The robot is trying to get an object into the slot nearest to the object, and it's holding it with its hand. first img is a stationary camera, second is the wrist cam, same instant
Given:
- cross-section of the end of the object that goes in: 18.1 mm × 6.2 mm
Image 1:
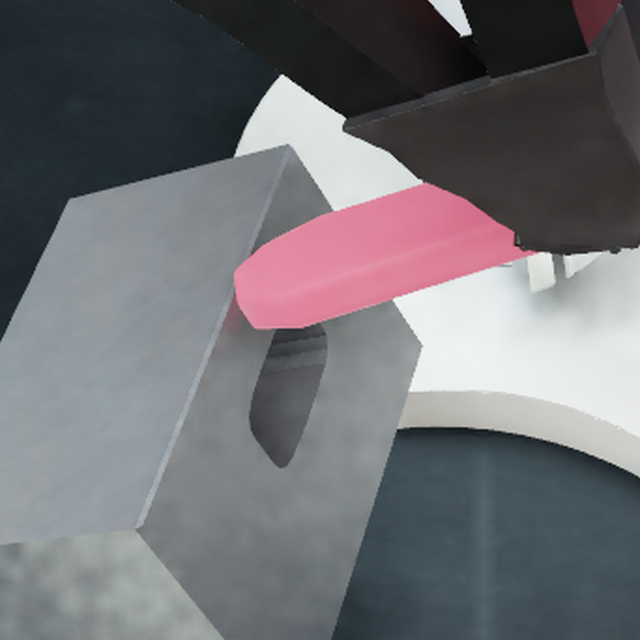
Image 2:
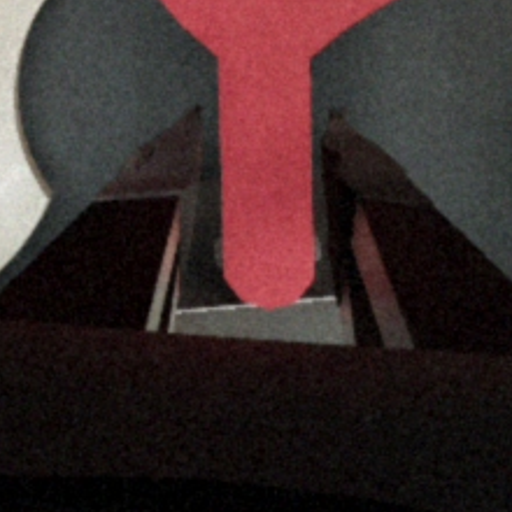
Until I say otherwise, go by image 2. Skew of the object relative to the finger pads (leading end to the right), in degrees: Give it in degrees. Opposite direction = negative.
1

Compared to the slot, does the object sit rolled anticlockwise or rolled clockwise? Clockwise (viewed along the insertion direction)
Clockwise

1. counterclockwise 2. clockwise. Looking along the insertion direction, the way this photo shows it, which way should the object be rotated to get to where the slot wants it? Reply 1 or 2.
1

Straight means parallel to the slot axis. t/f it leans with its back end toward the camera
true

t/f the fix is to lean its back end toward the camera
false

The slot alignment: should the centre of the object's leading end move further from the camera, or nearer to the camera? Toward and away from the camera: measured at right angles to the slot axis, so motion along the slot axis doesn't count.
Further

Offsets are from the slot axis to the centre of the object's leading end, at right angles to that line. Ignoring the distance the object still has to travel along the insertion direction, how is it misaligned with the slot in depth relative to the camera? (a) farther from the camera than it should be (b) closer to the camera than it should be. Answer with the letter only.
b

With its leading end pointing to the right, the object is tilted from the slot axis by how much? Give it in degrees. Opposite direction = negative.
-1

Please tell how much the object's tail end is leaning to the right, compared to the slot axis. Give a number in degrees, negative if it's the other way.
1
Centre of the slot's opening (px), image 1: [289, 380]
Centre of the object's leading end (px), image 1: [249, 287]
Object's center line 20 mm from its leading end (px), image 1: [392, 248]
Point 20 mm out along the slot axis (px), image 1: [437, 356]
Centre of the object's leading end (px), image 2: [266, 296]
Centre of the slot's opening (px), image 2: [267, 249]
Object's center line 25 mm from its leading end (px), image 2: [270, 221]
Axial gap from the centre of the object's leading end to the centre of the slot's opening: 1.6 mm
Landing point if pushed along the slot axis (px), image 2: [266, 301]
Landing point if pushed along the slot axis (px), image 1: [238, 289]

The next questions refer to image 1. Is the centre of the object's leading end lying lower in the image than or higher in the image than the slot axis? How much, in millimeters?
12.0 mm higher
